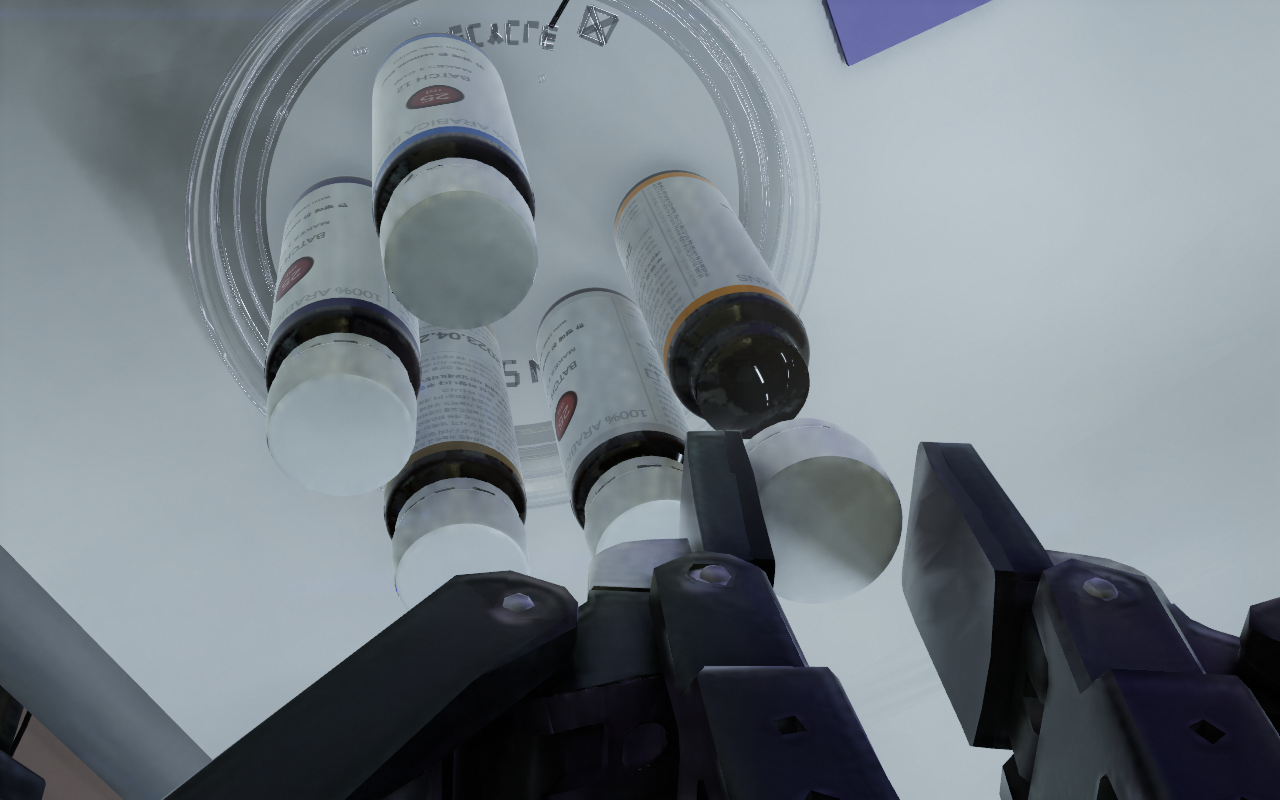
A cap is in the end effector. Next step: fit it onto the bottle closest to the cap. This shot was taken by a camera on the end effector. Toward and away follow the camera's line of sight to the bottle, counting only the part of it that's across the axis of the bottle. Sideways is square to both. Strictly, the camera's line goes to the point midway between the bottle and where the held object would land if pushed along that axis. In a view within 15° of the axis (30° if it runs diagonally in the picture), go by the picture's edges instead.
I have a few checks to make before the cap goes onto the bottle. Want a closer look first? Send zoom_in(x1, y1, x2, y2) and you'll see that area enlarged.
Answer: zoom_in(610, 200, 1050, 640)
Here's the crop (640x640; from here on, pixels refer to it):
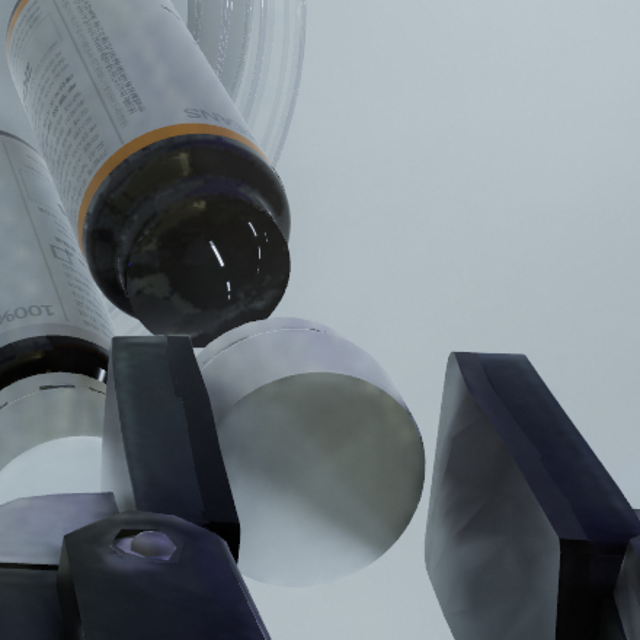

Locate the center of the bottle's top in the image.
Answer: (209, 277)

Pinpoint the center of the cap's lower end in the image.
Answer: (274, 418)

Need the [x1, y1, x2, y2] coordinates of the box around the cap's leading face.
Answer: [165, 315, 382, 517]

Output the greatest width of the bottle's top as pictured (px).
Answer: 169 px

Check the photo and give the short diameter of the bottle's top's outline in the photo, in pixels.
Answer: 138 px

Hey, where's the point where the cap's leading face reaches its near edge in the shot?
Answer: (229, 329)

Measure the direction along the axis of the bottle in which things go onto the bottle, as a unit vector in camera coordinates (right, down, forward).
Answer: [-0.17, -0.50, 0.85]

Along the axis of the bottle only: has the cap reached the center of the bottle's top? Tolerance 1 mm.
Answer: No

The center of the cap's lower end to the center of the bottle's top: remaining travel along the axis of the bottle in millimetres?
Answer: 32.4 mm

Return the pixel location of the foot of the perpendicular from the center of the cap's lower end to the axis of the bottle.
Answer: (294, 445)

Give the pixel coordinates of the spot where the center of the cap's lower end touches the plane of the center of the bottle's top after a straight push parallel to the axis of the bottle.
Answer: (191, 252)

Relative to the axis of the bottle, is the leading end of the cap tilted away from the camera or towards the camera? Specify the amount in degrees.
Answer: Away, 10 deg

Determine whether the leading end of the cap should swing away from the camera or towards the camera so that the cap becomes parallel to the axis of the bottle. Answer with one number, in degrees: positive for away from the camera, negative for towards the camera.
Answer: -10

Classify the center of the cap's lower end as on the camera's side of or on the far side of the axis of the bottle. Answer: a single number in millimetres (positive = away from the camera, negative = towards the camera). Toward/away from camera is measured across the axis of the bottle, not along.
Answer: -3.9

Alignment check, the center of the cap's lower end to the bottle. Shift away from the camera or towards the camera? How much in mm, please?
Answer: Away, 3.9 mm
